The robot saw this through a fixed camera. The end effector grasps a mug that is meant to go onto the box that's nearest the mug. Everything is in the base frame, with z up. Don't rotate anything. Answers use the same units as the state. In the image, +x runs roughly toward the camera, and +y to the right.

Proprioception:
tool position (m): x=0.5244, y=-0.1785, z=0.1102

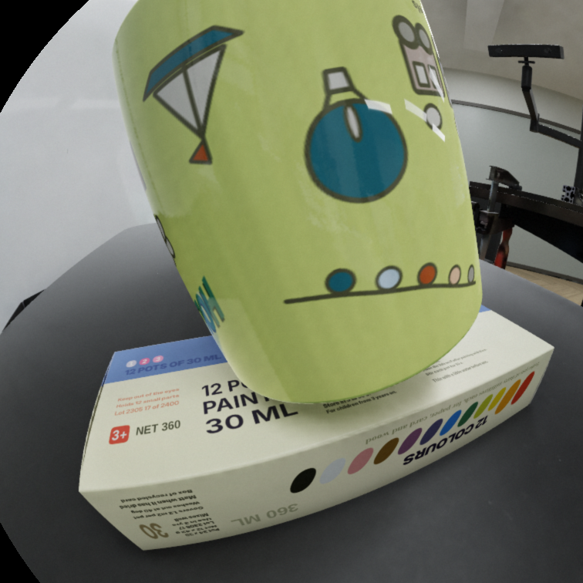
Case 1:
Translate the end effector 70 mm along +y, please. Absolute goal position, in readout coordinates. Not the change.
x=0.5244, y=-0.1085, z=0.1102
